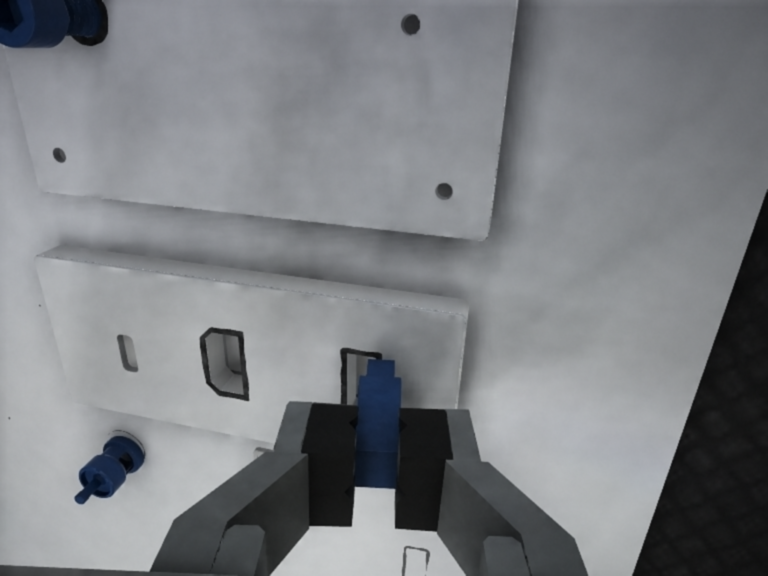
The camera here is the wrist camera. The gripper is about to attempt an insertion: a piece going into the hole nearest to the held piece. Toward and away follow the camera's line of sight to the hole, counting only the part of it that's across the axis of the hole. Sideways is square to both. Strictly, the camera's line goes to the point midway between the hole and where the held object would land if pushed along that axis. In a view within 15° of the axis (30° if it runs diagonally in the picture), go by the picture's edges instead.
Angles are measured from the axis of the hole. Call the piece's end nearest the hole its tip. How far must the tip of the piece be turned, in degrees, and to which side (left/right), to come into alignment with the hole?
12 degrees, right
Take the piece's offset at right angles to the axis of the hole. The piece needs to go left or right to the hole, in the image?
Left
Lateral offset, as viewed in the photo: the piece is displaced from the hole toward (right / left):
Right
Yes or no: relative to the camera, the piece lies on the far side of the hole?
No
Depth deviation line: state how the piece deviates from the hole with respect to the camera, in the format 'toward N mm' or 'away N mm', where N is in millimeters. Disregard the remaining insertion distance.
toward 3.4 mm
